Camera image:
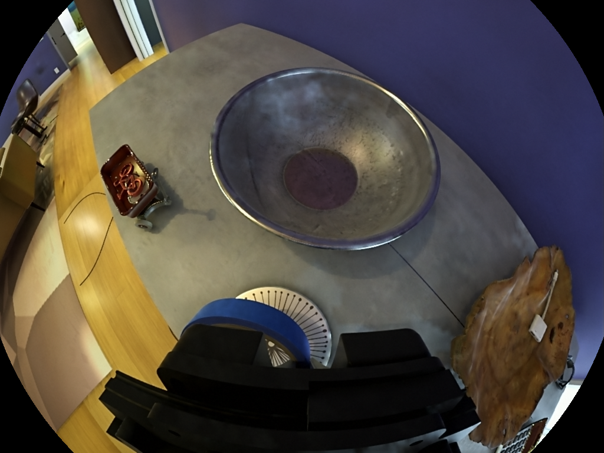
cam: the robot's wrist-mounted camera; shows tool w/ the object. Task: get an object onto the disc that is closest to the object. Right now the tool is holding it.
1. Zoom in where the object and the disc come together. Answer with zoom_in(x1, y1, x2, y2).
zoom_in(110, 200, 350, 440)
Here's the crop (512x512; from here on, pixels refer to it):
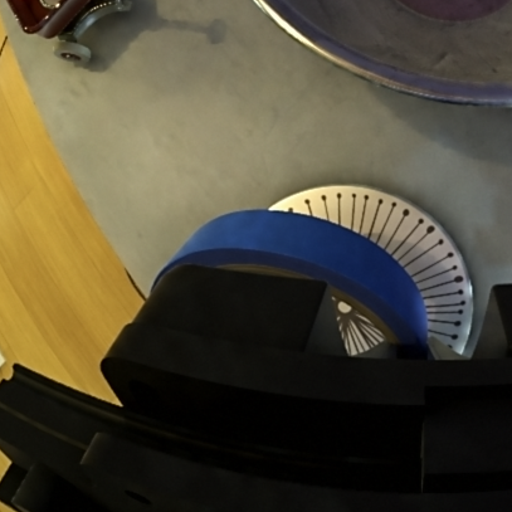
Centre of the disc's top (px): (344, 307)
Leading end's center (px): (294, 323)
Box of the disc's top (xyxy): [222, 184, 472, 418]
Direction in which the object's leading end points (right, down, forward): [0.02, -0.15, 0.99]
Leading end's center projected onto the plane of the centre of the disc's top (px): (305, 310)

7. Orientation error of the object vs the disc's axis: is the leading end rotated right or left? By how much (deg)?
4° right

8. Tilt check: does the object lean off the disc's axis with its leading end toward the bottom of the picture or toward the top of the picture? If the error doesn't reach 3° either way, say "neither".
Up

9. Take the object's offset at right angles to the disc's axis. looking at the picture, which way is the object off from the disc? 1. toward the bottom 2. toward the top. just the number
1
